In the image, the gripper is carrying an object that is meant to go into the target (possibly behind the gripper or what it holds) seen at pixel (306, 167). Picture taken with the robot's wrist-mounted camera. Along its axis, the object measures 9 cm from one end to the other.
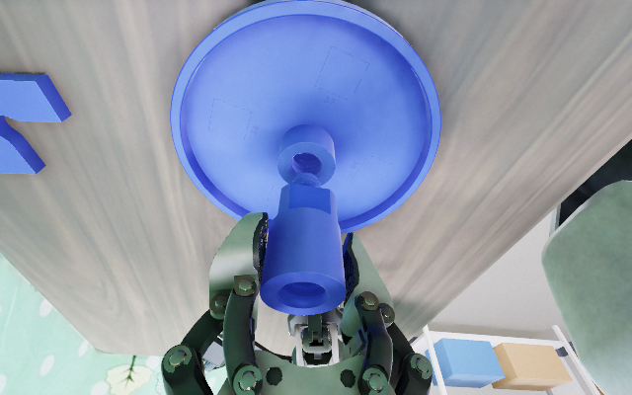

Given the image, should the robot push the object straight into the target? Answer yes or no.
No. Shift the object 5.5 mm to the near side. Then slide it straight in.
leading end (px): (306, 180)
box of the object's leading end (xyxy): [294, 171, 318, 189]
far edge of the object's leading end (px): (305, 189)
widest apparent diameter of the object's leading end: 24 px
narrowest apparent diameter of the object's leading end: 19 px
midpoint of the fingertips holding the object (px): (304, 229)
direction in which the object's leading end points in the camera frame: [-0.01, -0.68, 0.74]
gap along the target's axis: 8.8 mm
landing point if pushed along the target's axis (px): (306, 173)
